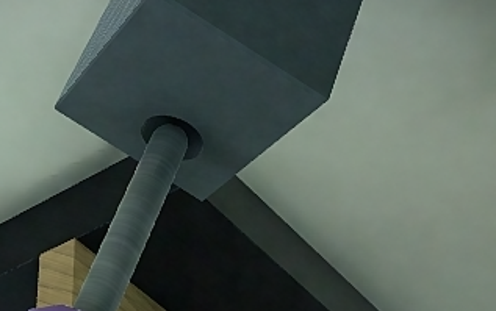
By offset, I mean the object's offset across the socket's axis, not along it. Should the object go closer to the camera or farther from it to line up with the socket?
Farther

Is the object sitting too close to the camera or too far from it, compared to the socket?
Too close

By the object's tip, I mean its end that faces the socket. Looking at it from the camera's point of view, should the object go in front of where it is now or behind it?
behind
